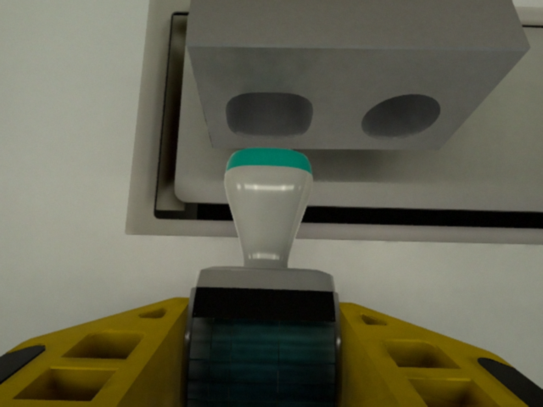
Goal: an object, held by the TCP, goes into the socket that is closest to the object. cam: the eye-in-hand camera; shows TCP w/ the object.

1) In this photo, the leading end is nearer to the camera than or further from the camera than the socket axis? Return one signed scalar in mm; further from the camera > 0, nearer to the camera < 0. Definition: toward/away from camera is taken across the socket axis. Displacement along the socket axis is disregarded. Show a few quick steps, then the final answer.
Leading end at (269, 159), socket at (269, 118)
Gap along the axis ≈ 17.8 mm
Pushed straight in, it lands at (269, 114)
Its miss has a component of 3.3 px nearer to the camera
Scale that way ≈ 1.77 px/mm
Offset = 3.3 / 1.77 = 1.9 mm
Final answer: -1.9
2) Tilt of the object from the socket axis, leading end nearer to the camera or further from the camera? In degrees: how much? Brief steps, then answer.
If it were straight, the object would be seen about 60° from end-on
It's seen about 59° from end-on
Its back end leans 60 - 59 = 1° nearer to the camera, so its leading end points further from the camera
Final answer: 1° further
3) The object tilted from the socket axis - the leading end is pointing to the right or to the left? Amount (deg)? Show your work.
Leading end at (269, 159)
50 mm back along its center line: (263, 320)
If it were straight, that would be at (269, 320)
The difference has a component of 6.1 px to the left
At about 3.7 px/mm, that's 6.1 / 3.7 = 1.6 mm
Its back end leans asin(1.6 / 50) = 2° that way, so its leading end points to the right
Final answer: 2° right
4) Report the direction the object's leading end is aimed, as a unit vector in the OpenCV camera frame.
[0.03, -0.92, 0.40]
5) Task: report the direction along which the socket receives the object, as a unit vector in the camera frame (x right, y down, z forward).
[0.00, -0.92, 0.38]
